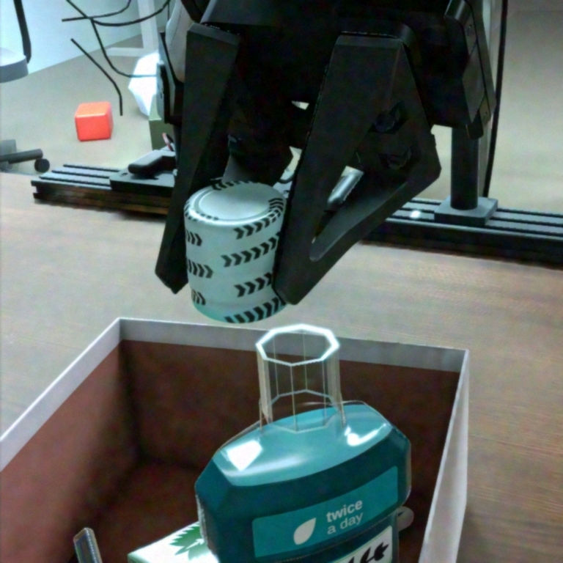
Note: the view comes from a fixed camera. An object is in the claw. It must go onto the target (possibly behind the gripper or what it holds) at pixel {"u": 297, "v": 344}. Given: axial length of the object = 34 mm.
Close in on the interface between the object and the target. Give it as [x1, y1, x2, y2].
[100, 100, 420, 420]
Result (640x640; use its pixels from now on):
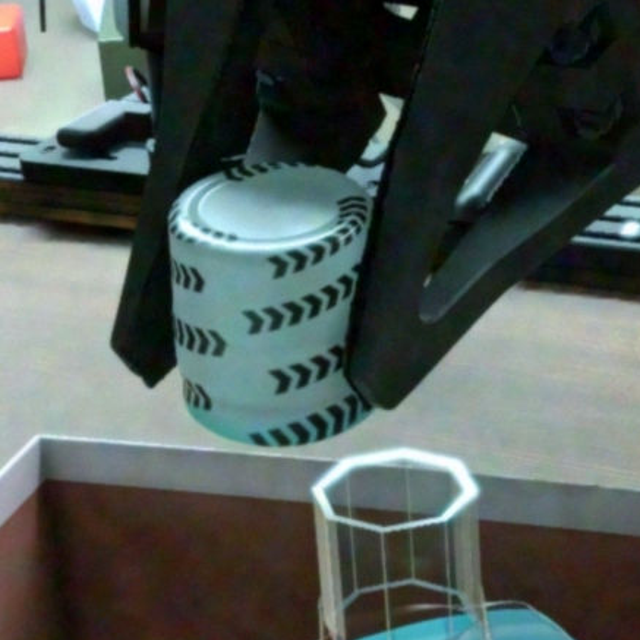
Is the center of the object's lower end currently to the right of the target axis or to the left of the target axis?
Left
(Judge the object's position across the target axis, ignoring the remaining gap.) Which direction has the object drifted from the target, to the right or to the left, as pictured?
It has drifted to the left.
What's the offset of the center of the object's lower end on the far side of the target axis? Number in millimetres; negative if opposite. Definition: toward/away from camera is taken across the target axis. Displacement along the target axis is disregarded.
4.8
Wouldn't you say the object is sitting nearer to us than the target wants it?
No
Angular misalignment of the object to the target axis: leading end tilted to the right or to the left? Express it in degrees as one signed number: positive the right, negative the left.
-1
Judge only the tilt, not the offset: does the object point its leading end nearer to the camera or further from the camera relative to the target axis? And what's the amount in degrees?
7 deg further
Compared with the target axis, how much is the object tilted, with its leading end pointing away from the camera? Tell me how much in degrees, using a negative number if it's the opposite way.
7
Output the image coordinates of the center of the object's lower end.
(285, 393)
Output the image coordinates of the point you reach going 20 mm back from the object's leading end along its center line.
(277, 284)
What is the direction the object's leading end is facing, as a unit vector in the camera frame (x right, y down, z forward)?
[0.04, 0.84, 0.53]
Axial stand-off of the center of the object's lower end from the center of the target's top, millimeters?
16.5 mm
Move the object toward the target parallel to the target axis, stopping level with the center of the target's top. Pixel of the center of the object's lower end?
(293, 483)
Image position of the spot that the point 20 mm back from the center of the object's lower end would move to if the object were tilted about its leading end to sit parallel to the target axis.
(274, 277)
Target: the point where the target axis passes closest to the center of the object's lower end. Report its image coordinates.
(388, 398)
